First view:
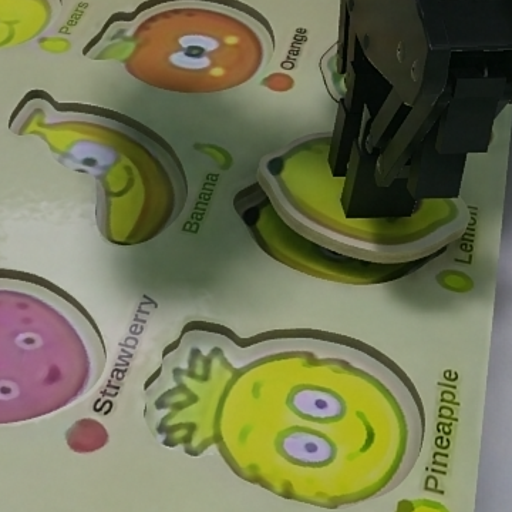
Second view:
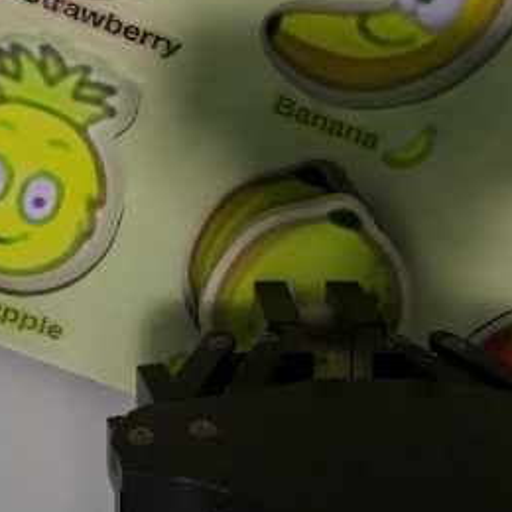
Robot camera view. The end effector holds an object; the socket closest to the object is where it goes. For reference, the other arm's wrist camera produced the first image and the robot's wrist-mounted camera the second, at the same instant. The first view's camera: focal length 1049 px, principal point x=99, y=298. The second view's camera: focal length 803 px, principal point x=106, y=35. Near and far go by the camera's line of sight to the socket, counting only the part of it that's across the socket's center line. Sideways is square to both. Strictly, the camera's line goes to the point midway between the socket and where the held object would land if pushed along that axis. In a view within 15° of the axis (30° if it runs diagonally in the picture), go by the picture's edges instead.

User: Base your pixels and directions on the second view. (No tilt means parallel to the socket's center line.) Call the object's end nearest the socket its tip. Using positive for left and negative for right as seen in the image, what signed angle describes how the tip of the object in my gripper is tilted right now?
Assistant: -3.1°

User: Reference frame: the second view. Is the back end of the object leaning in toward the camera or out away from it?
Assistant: away

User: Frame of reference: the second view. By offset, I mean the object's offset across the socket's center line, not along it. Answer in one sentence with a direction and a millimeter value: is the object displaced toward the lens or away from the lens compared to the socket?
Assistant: It is displaced 6.1 mm away from the lens.

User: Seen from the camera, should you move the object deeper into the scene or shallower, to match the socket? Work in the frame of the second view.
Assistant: Shallower

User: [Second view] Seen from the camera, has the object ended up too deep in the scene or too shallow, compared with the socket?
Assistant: Too deep
